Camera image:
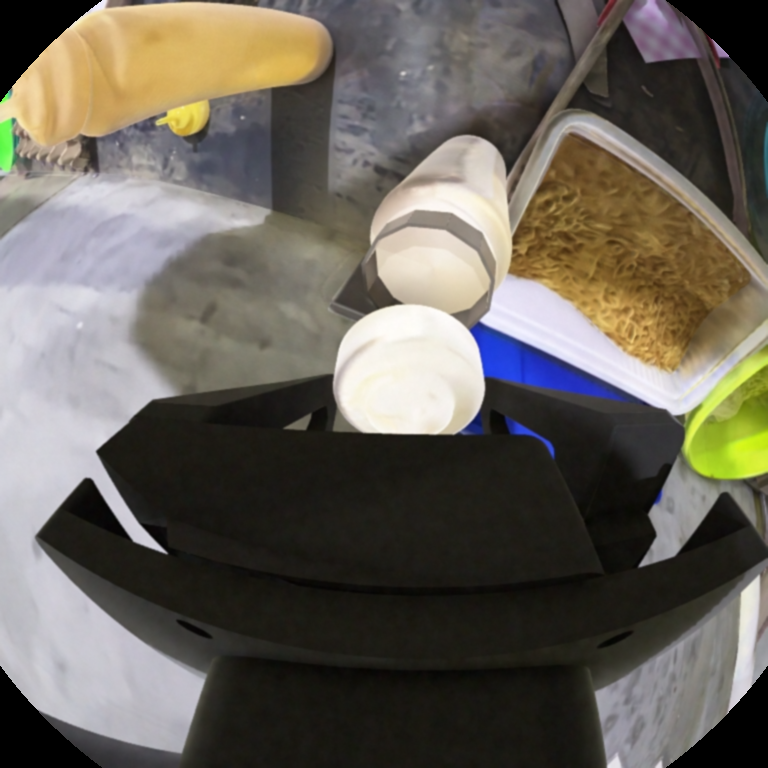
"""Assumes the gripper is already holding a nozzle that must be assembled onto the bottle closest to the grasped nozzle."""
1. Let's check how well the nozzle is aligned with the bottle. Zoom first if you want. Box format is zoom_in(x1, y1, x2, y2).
zoom_in(290, 140, 600, 450)
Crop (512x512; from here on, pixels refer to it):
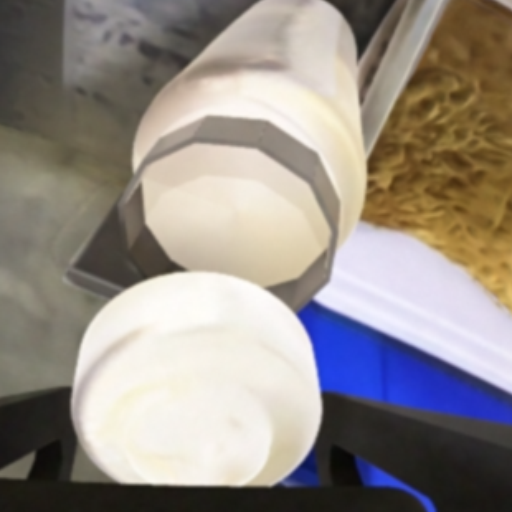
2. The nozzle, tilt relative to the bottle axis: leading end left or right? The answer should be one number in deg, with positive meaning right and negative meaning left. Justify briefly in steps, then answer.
Leading end at (197, 374)
20 mm back along its center line: (197, 443)
If it were straight, that would be at (173, 444)
The difference has a component of 21.7 px right
At about 4.9 px/mm, that's 21.7 / 4.9 = 4.4 mm
Its tail end leans asin(4.4 / 20) = 13° that way, so its leading end points left
So: -13
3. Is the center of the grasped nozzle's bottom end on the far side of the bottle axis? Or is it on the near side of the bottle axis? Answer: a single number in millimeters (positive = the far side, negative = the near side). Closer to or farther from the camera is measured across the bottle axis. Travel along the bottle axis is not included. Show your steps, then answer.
Leading end at (197, 374), bottle at (224, 241)
Gap along the axis ≈ 19.2 mm
Pushed straight on, it lands at (215, 319)
Its miss has a component of 76.8 px to the far side
Scale that way ≈ 3.26 px/mm
Offset = 76.8 / 3.26 = 23.6 mm
So: 23.6
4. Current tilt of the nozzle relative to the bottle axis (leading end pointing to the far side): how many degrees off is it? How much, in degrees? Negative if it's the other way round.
7
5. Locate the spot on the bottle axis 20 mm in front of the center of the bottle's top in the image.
(203, 296)
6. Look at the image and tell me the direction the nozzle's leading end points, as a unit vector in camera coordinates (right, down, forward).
[0.05, -0.73, 0.68]
